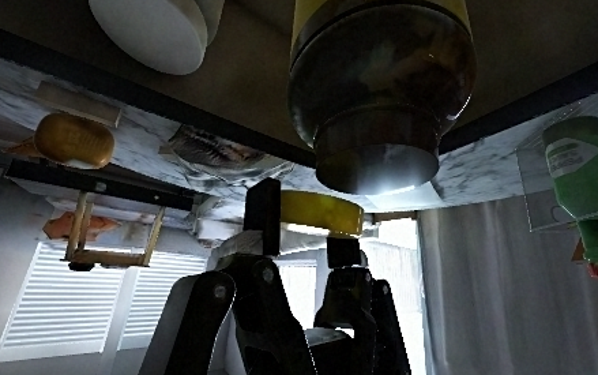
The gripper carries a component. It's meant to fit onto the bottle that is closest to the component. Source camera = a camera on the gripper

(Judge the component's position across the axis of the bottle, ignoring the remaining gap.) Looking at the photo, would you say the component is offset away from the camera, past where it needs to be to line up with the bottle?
Yes
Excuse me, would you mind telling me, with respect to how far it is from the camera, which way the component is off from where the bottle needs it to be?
Too far from the camera
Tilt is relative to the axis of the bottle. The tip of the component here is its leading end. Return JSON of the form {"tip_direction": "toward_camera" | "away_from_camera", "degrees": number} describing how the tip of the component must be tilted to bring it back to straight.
{"tip_direction": "away_from_camera", "degrees": 5}
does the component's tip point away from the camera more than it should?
no
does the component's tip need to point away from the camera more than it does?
yes
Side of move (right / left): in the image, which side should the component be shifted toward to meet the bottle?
Right
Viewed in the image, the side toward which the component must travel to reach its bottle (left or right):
Right
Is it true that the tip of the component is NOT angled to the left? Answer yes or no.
yes
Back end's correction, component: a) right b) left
a
